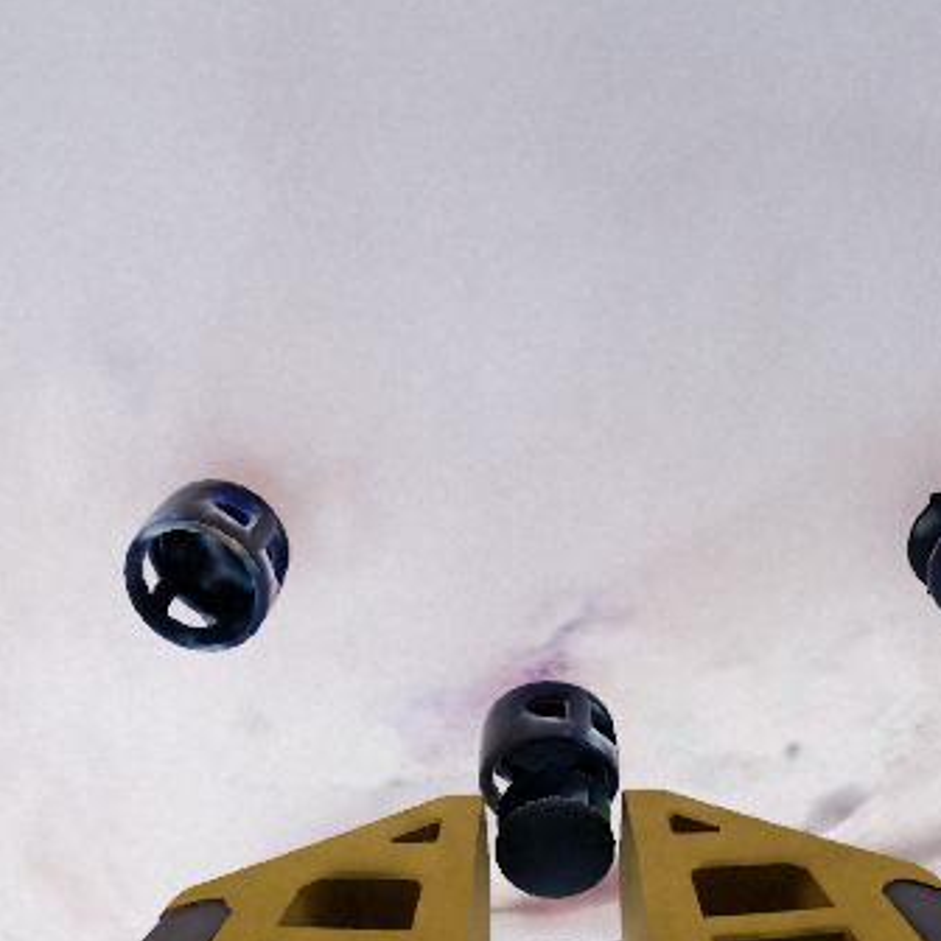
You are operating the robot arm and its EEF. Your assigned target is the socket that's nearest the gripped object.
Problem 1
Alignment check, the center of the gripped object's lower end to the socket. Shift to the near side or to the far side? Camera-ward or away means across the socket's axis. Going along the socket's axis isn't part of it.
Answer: Near side

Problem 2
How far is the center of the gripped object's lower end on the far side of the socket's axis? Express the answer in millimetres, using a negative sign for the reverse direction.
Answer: 2.6

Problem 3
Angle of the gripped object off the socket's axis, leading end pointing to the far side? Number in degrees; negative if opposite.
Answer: 11

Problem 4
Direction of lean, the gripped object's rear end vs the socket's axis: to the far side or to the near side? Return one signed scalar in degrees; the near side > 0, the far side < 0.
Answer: 11

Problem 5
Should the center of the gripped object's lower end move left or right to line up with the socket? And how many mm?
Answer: Left, 0.4 mm
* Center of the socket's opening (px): [549, 787]
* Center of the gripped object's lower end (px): [553, 815]
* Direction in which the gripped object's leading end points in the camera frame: [0.02, -0.34, 0.94]
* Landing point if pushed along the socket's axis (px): [553, 803]
